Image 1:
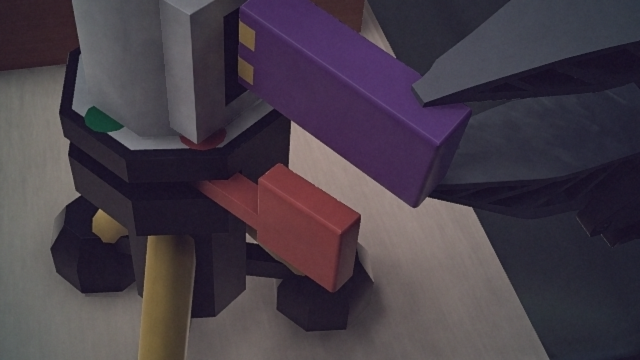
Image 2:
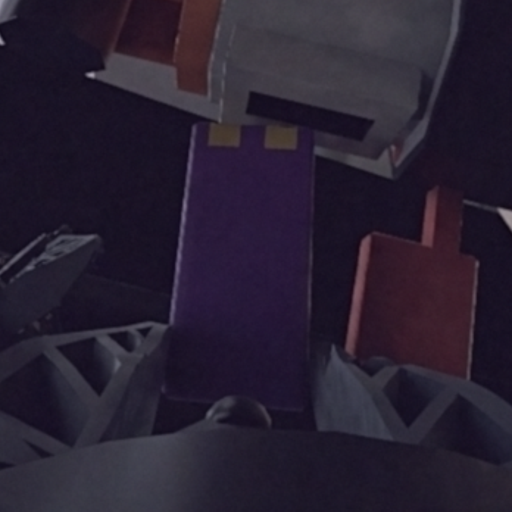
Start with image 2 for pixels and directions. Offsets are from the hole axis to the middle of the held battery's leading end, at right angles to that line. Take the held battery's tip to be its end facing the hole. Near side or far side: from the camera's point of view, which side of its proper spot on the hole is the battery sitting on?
Far side

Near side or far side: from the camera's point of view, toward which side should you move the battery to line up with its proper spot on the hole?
Near side

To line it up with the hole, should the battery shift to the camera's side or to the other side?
the camera's side

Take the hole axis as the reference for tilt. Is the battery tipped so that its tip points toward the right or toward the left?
Its tip points toward the left.

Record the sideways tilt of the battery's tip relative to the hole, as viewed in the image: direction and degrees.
Left, 8.6°

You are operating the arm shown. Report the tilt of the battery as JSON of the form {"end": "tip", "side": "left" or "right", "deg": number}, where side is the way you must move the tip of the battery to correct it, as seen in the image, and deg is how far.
{"end": "tip", "side": "right", "deg": 8.6}

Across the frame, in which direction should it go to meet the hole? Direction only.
right

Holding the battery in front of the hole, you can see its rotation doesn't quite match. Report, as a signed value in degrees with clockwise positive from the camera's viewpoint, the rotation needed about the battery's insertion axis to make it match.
+7.8 degrees

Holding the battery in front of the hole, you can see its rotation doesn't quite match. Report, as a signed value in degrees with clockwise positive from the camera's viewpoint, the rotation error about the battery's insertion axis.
-7.8 degrees

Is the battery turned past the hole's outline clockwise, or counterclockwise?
counterclockwise

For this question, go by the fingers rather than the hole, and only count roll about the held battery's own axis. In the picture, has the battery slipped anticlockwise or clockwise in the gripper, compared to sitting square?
anticlockwise

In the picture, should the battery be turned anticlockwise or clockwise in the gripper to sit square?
clockwise

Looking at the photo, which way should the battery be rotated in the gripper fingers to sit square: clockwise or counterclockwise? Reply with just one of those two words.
clockwise
